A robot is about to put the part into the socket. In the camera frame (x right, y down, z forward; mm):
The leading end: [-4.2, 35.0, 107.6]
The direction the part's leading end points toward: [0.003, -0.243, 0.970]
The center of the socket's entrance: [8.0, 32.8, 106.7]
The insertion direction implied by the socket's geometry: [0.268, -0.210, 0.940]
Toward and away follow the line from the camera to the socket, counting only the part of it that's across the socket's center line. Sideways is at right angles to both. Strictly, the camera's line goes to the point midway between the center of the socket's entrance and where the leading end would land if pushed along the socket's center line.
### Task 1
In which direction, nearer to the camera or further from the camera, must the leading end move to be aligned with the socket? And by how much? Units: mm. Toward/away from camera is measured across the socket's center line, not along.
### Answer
6.8 mm nearer
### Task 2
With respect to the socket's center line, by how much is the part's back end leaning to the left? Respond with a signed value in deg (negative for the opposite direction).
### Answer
-14.7
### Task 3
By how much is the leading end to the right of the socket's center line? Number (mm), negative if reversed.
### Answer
-9.9
